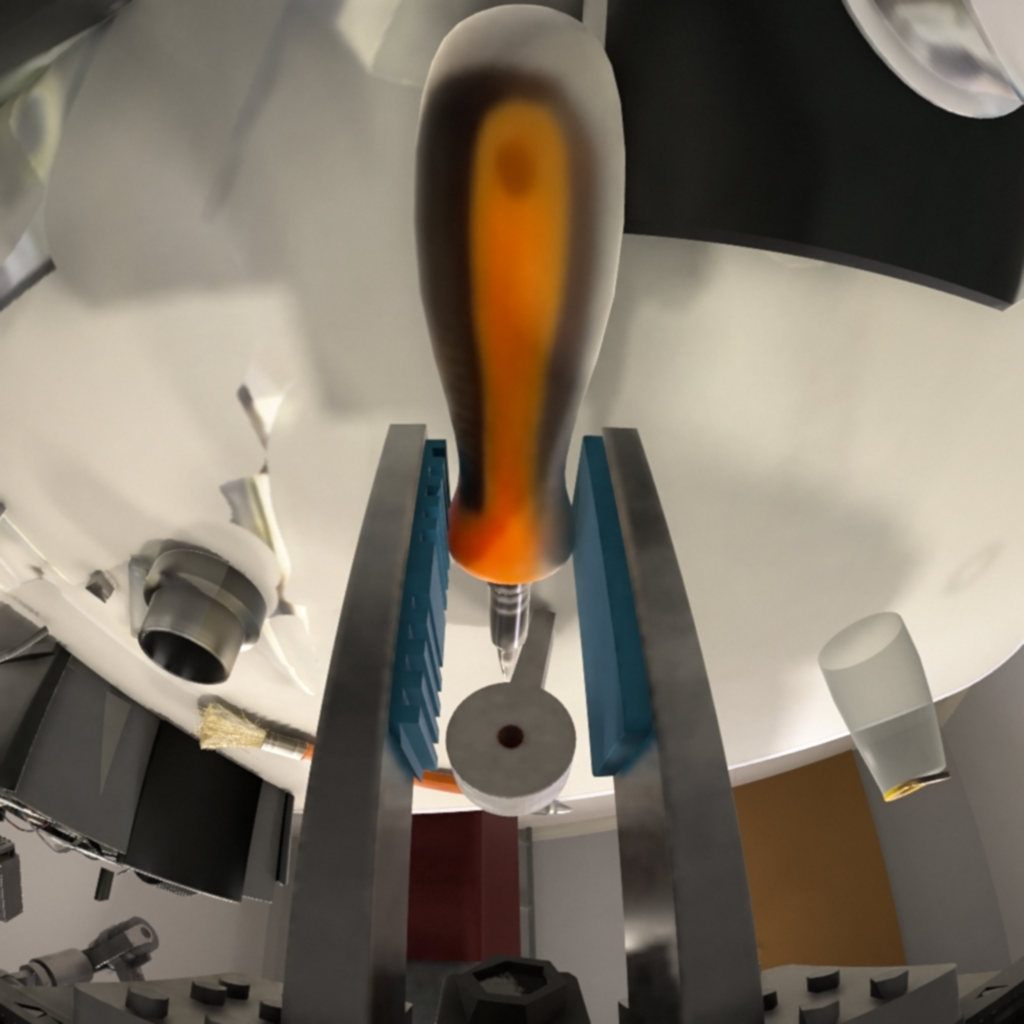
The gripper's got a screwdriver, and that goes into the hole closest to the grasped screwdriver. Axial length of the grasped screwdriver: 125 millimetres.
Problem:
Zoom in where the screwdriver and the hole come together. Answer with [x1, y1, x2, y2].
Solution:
[390, 560, 600, 770]
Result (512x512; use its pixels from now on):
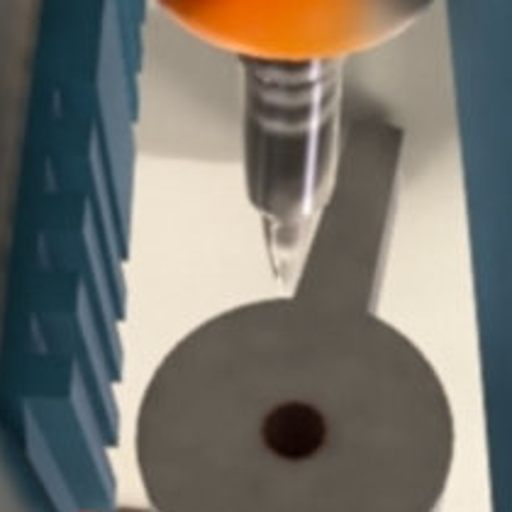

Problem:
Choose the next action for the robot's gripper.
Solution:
Tilt the screwdriver's back end 3° nearer to the camera, pivoting on its leading end. Then push it straight in.

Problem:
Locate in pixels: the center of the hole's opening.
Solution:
(294, 430)

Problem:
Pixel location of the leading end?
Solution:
(286, 289)

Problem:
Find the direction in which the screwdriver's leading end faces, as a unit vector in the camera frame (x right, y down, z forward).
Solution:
[-0.02, 0.77, 0.64]

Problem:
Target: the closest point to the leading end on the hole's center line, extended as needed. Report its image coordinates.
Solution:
(289, 288)

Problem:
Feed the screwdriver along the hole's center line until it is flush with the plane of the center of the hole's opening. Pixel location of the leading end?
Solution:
(291, 431)

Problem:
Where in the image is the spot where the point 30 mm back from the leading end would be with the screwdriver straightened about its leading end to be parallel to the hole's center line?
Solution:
(279, 100)
